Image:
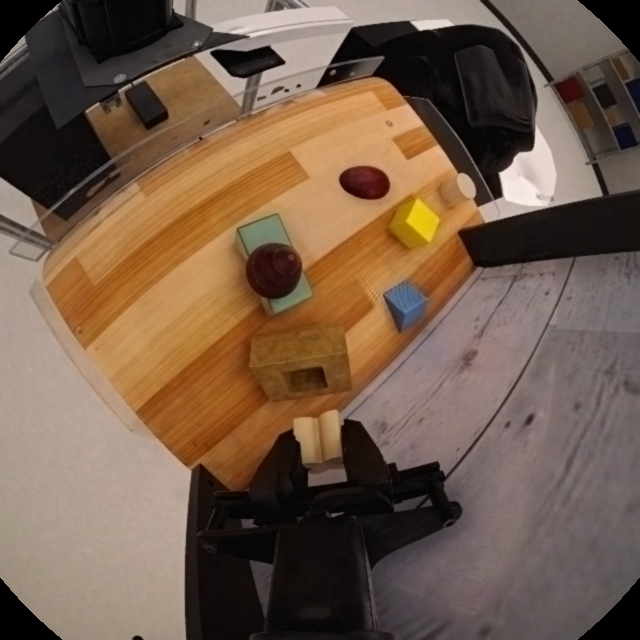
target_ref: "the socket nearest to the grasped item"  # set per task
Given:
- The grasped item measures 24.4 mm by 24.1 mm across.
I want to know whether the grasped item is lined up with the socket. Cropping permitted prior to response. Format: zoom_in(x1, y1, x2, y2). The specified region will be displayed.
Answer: zoom_in(200, 330, 390, 520)
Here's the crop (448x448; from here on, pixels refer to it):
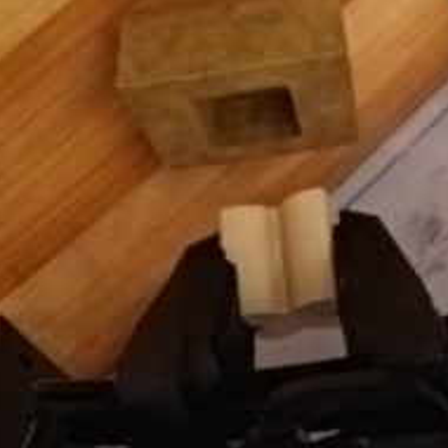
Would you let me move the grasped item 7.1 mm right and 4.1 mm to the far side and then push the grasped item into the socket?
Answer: No. That move goes the wrong way. Twist the grasped item 9 degrees clockwise, as seen from its back end. Move the grasped item 7.1 mm left and 4.1 mm to the far side. Then slide it straight in.
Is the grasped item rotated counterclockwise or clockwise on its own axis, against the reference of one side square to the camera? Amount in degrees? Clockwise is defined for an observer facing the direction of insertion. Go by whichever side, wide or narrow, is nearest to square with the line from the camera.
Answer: counterclockwise, 16 degrees
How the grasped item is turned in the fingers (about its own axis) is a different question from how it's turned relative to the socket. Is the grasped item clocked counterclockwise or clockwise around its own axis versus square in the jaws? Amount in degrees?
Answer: counterclockwise, 9 degrees
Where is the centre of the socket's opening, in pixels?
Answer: x=248, y=119
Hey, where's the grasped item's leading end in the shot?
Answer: x=285, y=218
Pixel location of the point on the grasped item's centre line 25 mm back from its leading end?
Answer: x=296, y=319
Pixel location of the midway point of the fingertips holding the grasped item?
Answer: x=290, y=258
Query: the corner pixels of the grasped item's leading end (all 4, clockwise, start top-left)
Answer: x=216, y=209, x=322, y=185, x=348, y=224, x=254, y=245
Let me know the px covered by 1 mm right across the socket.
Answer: 3.8
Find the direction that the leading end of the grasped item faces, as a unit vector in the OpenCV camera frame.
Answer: [-0.10, -0.70, 0.71]
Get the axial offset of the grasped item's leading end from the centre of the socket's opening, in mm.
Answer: 31.2 mm
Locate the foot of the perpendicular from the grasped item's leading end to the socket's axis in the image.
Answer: x=255, y=227
